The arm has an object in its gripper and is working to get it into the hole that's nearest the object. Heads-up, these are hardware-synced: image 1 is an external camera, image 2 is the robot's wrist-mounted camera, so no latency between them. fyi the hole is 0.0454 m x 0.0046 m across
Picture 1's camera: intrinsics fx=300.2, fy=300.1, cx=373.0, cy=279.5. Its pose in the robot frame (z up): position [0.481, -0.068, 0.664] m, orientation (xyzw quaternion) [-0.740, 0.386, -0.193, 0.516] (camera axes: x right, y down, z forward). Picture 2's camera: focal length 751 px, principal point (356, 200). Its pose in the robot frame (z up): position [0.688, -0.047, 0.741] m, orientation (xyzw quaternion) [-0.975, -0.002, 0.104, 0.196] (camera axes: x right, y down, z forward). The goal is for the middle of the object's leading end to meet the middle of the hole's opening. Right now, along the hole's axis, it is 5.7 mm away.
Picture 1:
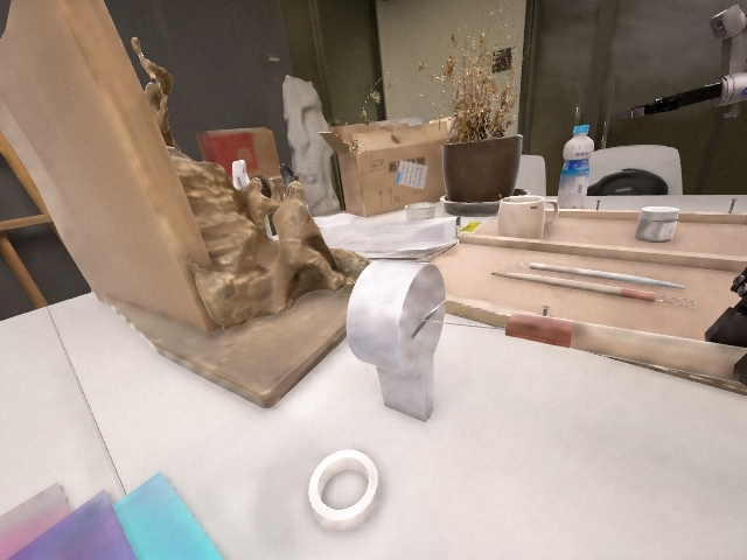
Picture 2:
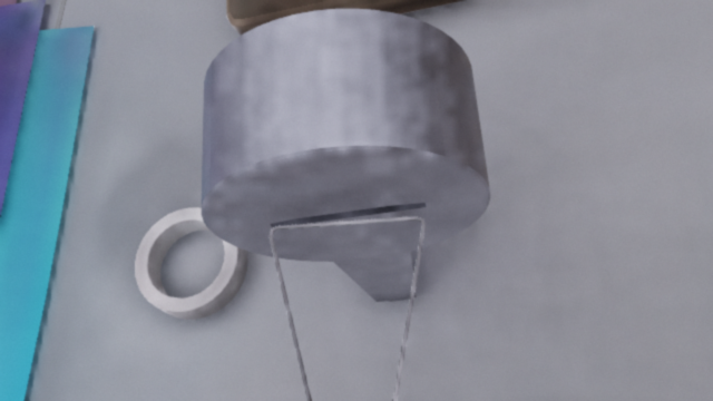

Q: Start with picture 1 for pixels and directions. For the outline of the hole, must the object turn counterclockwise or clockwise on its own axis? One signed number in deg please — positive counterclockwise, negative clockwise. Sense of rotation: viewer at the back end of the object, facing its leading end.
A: 8
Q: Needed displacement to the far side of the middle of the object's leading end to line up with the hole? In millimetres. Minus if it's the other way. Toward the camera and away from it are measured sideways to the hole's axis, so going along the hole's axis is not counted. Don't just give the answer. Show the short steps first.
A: Picture 1: leading end at (433, 309), hole at (425, 320)
Picture 2: leading end at (346, 220), hole at (346, 214)
Let g be the gap along the axis, d the offset away from picture 1's camera, and s the offset downward in picture 1
s ≈ -8.9 mm
In picture 1 it looks 3.9 mm out along the axis: 0.93 g + 0.36 d + 0.01 s = 3.9
In picture 2 it looks -0.1 mm across the axis (right is positive): 0.93 d - 0.37 s = -0.1
Solving: g = 5.7 mm, d = -3.6 mm
Answer: 3.6
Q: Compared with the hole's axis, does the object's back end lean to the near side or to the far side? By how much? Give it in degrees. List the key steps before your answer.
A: If it were straight, the object would be seen about 70° from end-on
It's seen about 69° from end-on
Its back end leans 70 - 69 = 1° to the near side, so its leading end points to the far side
Answer: near side, 1°
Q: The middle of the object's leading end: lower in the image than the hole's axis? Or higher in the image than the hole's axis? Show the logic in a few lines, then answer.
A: Leading end at (433, 309), hole at (425, 320)
Gap along the axis ≈ 5.7 mm
Pushed straight in, it lands at (426, 307)
Its miss has a component of 12.5 px toward the top of the picture
Scale that way ≈ 1.4 px/mm
Offset = 12.5 / 1.4 = 8.9 mm
Answer: higher
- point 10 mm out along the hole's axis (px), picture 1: (438, 323)
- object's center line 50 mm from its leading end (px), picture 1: (510, 323)
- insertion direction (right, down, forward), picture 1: [-0.83, -0.13, 0.54]
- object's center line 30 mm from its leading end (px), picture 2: (351, 329)
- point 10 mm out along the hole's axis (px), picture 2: (348, 248)
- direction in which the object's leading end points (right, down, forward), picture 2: [-0.05, -0.91, 0.41]
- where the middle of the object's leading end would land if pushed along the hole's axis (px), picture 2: (345, 201)
